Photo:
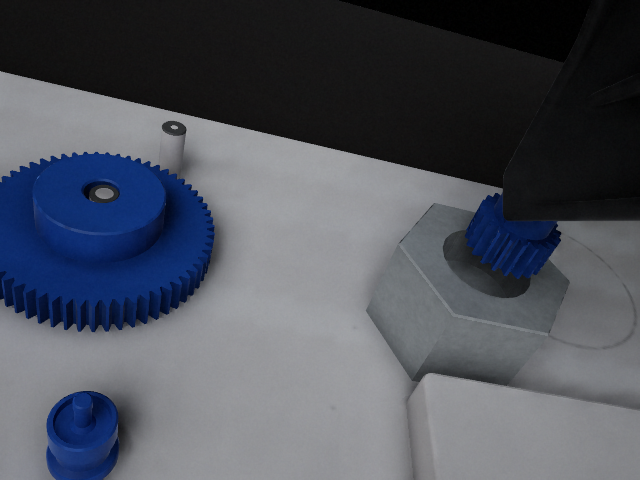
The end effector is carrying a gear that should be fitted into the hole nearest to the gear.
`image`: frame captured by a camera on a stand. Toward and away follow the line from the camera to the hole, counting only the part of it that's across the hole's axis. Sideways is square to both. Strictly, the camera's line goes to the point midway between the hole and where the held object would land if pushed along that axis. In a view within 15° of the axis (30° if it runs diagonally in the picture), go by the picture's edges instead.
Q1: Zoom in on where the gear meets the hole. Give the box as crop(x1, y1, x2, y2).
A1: crop(390, 170, 570, 350)
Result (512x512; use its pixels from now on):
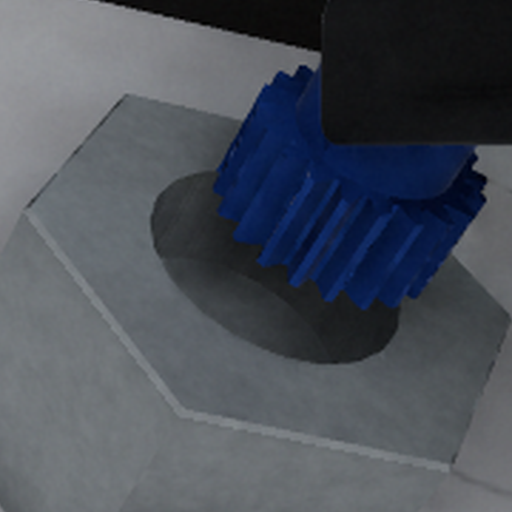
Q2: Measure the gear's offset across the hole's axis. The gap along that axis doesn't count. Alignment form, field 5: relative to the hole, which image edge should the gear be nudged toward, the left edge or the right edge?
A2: Left edge
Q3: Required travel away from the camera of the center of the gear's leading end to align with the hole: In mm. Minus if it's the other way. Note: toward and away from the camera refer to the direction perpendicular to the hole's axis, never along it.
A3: -3.1
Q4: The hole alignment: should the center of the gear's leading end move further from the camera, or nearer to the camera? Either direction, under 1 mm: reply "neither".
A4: Nearer
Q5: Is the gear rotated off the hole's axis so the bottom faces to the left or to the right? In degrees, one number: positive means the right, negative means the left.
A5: 1
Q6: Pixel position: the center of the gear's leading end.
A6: (321, 224)
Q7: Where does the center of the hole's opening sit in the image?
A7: (275, 262)
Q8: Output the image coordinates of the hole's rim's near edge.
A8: (229, 332)
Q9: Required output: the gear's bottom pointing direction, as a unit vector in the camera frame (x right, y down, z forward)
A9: [-0.25, 0.72, 0.64]
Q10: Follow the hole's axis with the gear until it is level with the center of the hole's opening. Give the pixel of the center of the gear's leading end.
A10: (301, 256)
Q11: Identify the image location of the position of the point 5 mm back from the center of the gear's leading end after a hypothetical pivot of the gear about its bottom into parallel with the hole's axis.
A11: (345, 187)
